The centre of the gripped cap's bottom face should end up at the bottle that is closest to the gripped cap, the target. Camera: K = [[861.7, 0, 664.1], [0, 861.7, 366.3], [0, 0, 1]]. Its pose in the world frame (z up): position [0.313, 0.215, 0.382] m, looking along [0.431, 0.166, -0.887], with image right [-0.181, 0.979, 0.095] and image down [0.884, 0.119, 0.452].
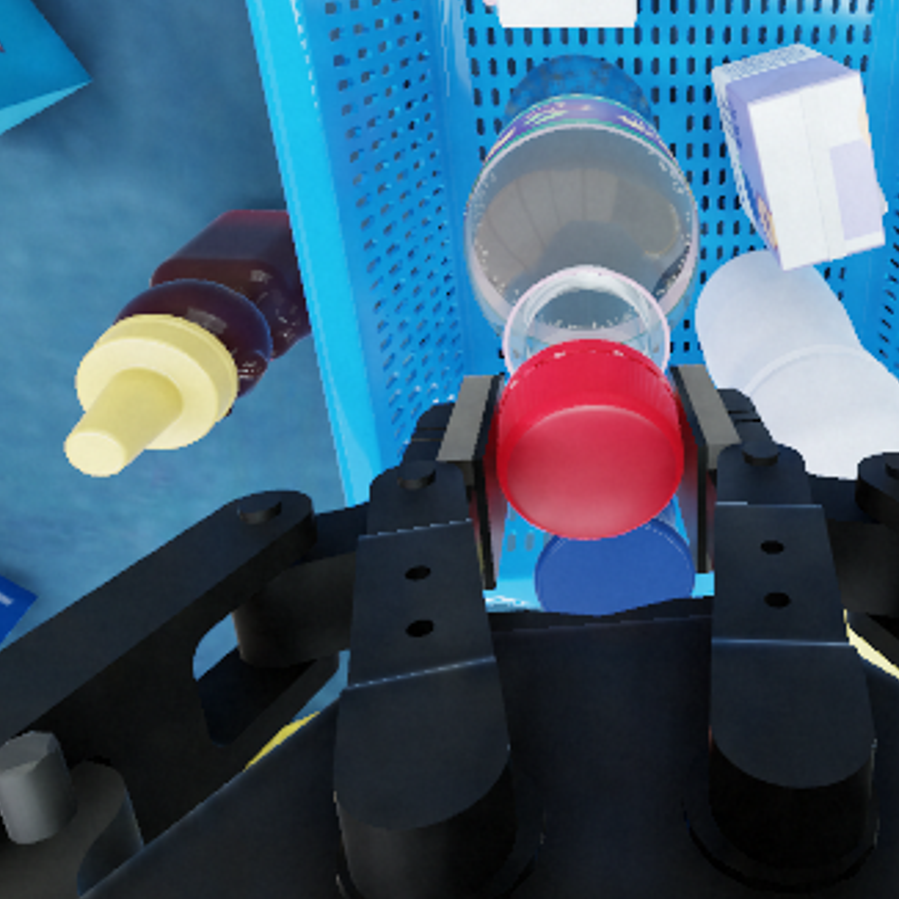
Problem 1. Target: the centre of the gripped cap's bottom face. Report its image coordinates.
[588, 414]
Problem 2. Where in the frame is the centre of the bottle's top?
[589, 386]
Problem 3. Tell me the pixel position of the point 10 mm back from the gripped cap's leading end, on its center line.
[590, 448]
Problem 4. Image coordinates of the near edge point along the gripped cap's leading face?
[585, 338]
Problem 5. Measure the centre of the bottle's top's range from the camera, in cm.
15.8 cm
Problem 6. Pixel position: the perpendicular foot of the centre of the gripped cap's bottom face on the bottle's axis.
[590, 407]
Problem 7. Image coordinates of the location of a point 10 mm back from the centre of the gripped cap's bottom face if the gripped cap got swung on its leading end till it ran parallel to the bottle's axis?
[589, 444]
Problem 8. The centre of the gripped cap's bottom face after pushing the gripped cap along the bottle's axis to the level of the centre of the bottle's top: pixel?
[587, 392]
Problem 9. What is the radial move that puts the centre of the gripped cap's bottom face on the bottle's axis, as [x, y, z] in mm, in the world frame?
[-1.3, 0.2, 0.0]
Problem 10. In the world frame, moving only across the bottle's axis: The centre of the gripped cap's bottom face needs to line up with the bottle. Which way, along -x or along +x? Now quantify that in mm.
1.3 mm -x
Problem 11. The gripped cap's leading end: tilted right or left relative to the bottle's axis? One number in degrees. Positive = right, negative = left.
-1
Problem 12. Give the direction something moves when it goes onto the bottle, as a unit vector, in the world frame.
[0.00, 0.00, -1.00]
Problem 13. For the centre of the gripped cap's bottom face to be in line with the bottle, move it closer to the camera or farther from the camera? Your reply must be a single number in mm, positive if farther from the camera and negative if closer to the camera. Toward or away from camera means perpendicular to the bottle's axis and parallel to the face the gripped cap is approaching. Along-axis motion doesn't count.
-1.2
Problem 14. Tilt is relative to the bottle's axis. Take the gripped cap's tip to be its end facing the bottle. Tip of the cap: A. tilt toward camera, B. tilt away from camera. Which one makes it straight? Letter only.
B
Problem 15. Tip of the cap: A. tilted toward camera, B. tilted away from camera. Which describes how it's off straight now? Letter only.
A
